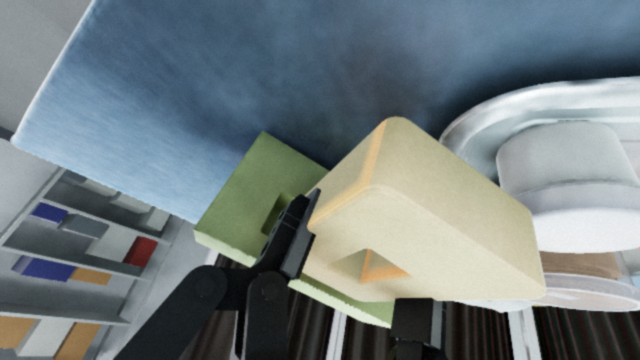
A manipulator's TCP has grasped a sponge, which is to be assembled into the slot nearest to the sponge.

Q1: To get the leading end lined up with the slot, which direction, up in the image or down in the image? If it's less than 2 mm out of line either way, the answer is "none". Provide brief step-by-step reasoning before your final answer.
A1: Leading end at (322, 256), slot at (316, 234)
Gap along the axis ≈ 4.3 mm
Pushed straight in, it lands at (320, 256)
Its miss has a component of 22.0 px down in the image
Scale that way ≈ 1.55 px/mm
Offset = 22.0 / 1.55 = 14.2 mm
Final answer: Up

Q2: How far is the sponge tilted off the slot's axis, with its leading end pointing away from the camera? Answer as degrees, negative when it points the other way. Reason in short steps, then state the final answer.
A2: If it were straight, the sponge would be seen about 25° from end-on
It's seen about 29° from end-on
Its back end leans 29 - 25 = 4° away from the camera, so its leading end points toward the camera
Final answer: -4

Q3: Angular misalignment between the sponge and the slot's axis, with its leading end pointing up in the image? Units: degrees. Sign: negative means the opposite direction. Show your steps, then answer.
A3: Leading end at (322, 256)
50 mm back along its center line: (371, 241)
If it were straight, that would be at (367, 245)
The difference has a component of 2.0 px up in the image
At about 2.23 px/mm, that's 2.0 / 2.23 = 0.9 mm
Its back end leans asin(0.9 / 50) = 1° that way, so its leading end points down in the image
Final answer: -1
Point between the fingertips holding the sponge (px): (370, 235)
